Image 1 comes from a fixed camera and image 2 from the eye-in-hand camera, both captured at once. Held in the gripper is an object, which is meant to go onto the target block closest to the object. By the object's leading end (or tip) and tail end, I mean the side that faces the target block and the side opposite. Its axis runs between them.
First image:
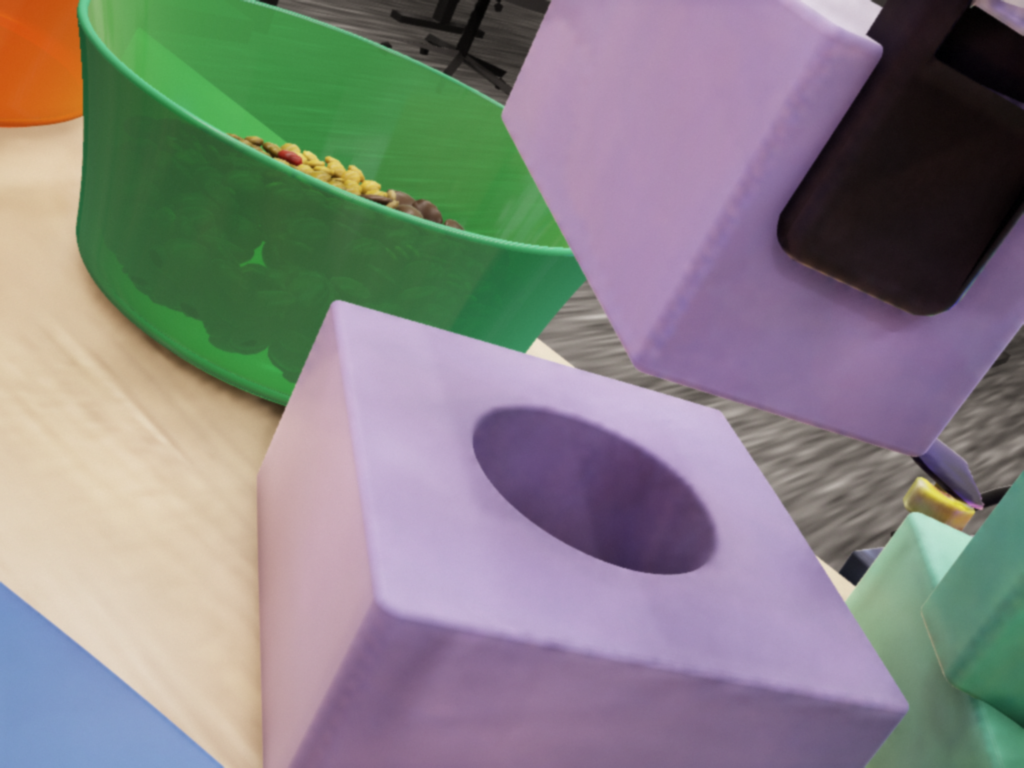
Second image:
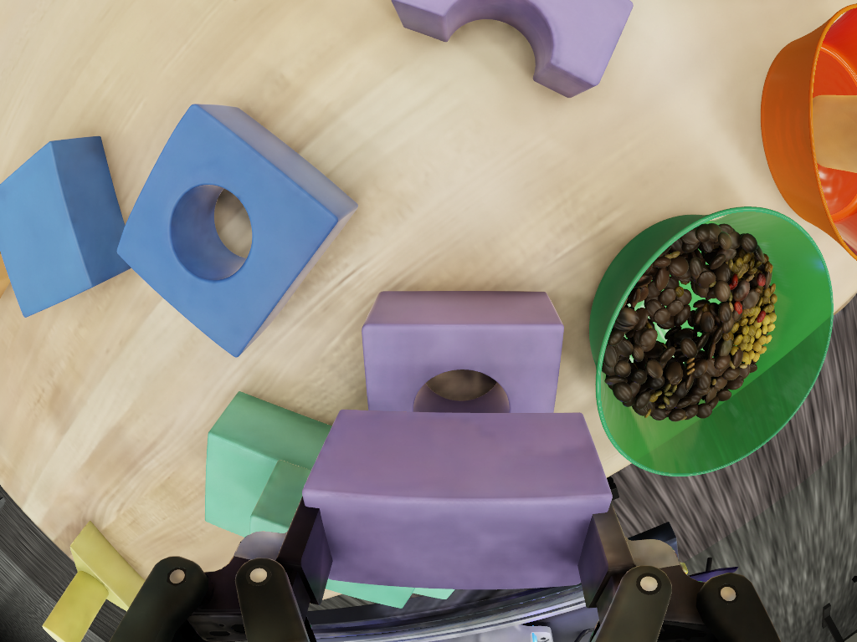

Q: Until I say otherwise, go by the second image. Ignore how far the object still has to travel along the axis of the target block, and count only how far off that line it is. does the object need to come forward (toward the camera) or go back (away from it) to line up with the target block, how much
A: back, 5.4 mm
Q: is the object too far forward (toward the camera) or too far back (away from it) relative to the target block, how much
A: too far forward, 5.4 mm
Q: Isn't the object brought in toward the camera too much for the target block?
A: Yes
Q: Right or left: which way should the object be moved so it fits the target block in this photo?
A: right
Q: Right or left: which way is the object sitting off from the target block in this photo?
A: left
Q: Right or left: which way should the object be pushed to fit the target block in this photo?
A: It should be pushed to the right.
